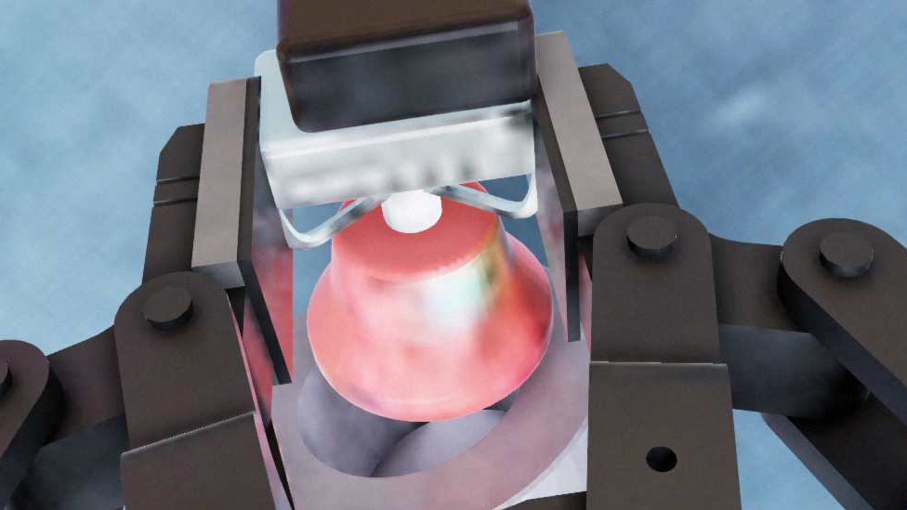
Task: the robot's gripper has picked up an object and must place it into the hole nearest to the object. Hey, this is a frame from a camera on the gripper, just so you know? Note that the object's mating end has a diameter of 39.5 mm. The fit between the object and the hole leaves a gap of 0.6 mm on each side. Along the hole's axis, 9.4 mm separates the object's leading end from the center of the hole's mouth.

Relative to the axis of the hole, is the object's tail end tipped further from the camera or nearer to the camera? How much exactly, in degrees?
nearer, 10 deg
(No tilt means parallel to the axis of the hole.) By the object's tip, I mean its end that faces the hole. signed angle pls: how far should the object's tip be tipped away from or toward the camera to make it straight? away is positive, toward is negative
-10°
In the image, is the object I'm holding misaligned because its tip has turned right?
No
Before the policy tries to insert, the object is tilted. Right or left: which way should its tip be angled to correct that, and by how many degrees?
Right, 8 degrees
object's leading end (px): (432, 328)
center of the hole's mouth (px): (409, 381)
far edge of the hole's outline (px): (380, 312)
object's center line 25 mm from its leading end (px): (414, 219)
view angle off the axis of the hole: 48 deg
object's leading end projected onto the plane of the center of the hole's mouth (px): (449, 367)
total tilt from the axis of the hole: 13 deg
